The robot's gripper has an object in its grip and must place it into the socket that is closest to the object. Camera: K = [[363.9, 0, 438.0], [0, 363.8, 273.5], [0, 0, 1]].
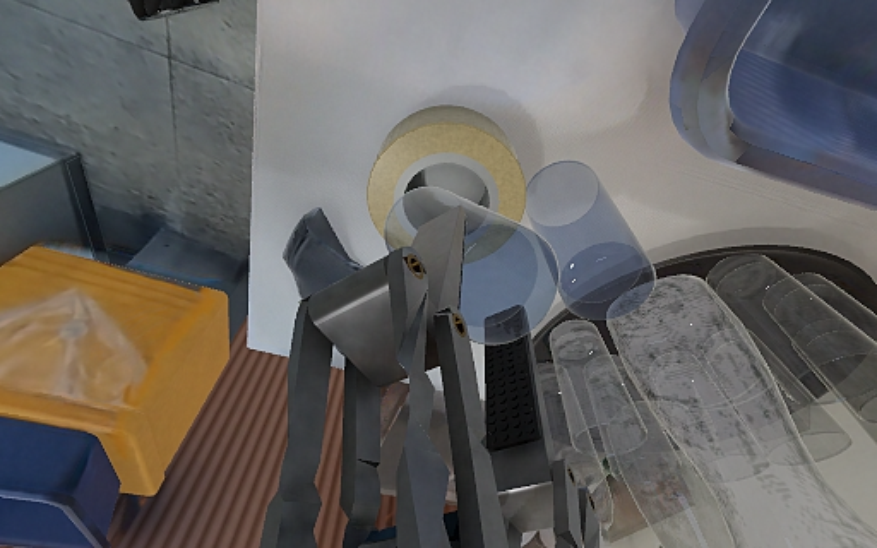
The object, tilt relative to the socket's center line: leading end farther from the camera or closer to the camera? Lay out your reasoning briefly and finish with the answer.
Leading end at [427, 231]
50 mm back along its center line: [450, 248]
If it were straight, that would be at [424, 276]
The difference has a component of 23.3 px closer to the camera
At about 1.33 px/mm, that's 23.3 / 1.33 = 17.5 mm
Its rear end leans asin(17.5 / 50) = 20° that way, so its leading end points farther from the camera
Answer: Farther
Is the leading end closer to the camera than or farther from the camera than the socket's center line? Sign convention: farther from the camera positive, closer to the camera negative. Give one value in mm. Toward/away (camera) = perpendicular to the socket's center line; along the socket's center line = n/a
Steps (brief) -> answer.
Leading end at [427, 231], socket at [446, 204]
Gap along the axis ≈ 22.3 mm
Pushed straight in, it lands at [428, 215]
Its miss has a component of 11.7 px farther from the camera
Scale that way ≈ 1.18 px/mm
Offset = 11.7 / 1.18 = 9.9 mm
Answer: +9.9
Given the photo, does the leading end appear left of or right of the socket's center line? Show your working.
Leading end at [427, 231], socket at [446, 204]
Gap along the axis ≈ 22.3 mm
Pushed straight in, it lands at [428, 215]
Its miss has a component of 16.7 px left
Scale that way ≈ 1.33 px/mm
Offset = 16.7 / 1.33 = 12.6 mm
Answer: Left
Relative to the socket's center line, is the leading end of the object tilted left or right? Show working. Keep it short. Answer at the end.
Leading end at [427, 231]
50 mm back along its center line: [450, 248]
If it were straight, that would be at [424, 276]
The difference has a component of 25.1 px right
At about 1.68 px/mm, that's 25.1 / 1.68 = 14.9 mm
Its rear end leans asin(14.9 / 50) = 17° that way, so its leading end points left
Answer: Left
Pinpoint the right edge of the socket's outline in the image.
[489, 206]
